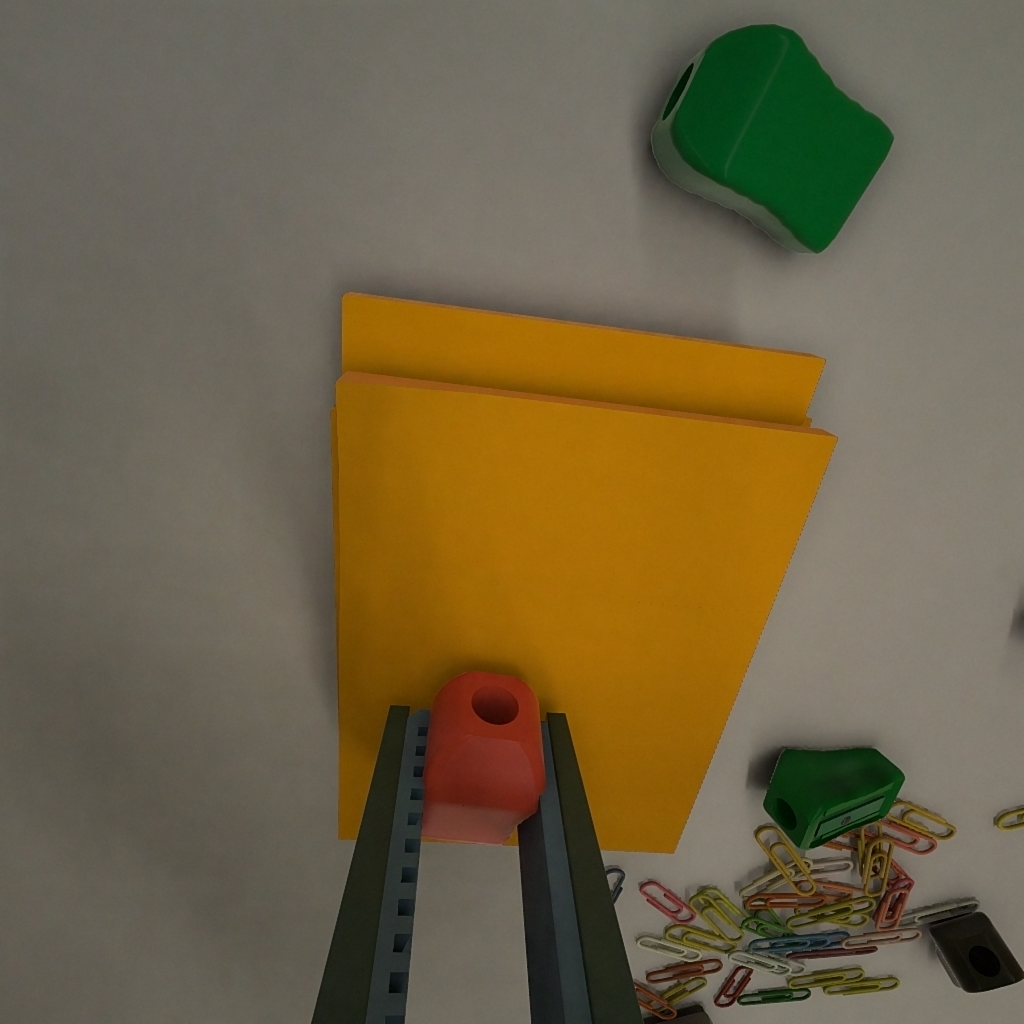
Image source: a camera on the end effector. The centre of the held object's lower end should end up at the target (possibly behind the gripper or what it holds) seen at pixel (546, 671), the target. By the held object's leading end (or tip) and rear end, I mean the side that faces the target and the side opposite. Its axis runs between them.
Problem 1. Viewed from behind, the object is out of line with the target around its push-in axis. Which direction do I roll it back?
Counterclockwise
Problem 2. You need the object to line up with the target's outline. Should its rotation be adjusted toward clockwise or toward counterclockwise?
It should be adjusted toward counterclockwise.
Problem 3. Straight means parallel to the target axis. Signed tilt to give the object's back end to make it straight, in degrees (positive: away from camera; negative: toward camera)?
-4°
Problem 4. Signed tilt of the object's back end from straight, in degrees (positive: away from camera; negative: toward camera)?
+4°
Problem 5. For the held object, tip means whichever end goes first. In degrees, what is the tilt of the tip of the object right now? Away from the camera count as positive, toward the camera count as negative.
-4°
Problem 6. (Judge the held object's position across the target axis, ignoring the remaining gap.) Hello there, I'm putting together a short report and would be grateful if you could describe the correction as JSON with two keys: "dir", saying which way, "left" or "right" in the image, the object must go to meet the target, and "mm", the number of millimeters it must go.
{"dir": "right", "mm": 13.9}
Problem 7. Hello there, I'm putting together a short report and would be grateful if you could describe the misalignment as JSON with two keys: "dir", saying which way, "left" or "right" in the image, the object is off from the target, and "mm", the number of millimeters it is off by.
{"dir": "left", "mm": 13.9}
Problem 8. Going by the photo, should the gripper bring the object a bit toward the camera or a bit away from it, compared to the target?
A bit toward the camera, 12.1 mm.
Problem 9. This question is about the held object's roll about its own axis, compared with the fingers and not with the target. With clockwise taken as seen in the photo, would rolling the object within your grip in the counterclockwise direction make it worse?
No
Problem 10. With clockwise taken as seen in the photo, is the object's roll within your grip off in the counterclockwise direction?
No
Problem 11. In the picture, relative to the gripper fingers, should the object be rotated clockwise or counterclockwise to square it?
It should be rotated counterclockwise.
